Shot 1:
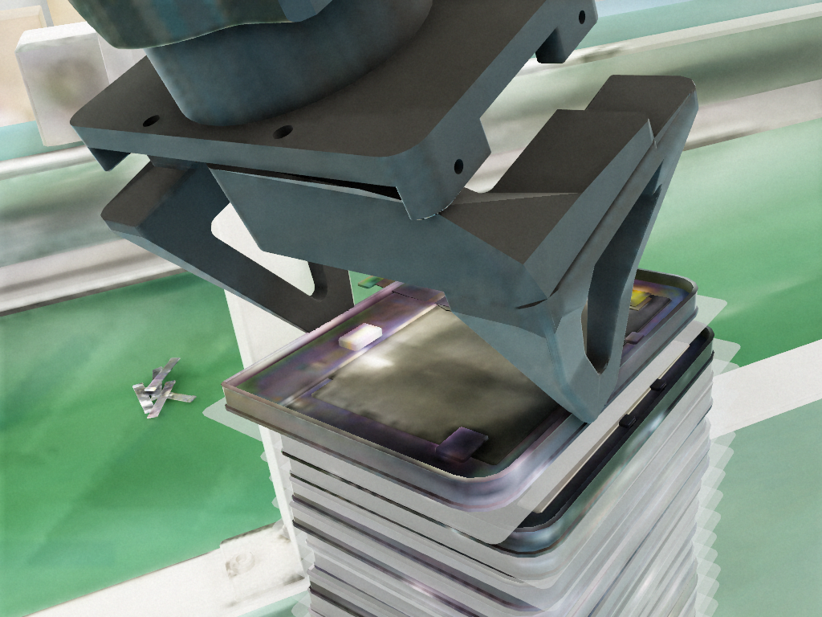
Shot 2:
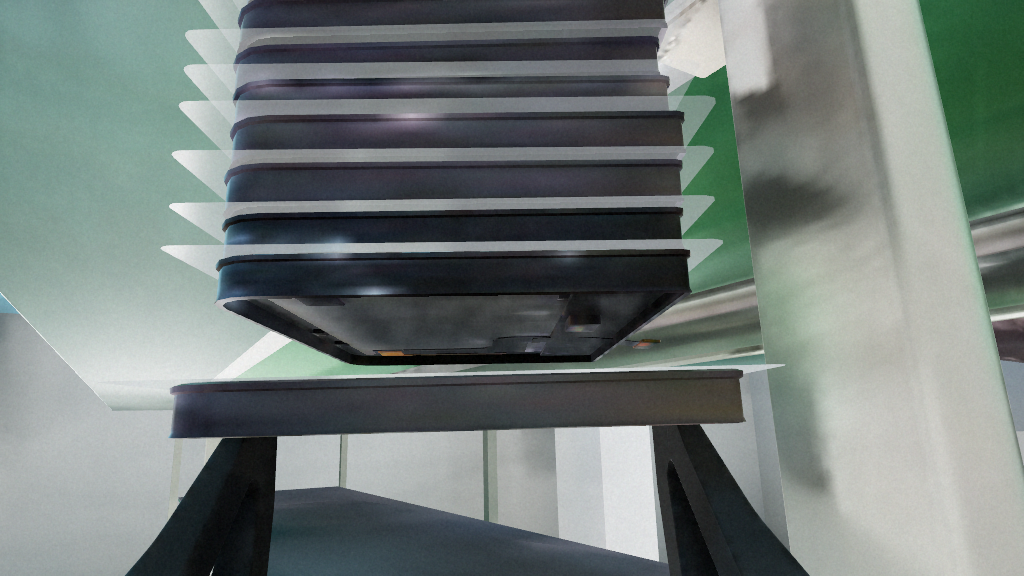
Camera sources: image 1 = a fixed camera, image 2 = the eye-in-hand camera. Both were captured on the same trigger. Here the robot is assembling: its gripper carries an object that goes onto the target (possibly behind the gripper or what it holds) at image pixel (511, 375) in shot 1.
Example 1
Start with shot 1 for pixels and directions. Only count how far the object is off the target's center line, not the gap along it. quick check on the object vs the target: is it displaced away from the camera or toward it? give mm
toward the camera, 11.3 mm
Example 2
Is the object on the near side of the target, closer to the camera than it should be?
Yes
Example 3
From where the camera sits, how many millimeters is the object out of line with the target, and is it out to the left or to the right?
9.4 mm, to the left
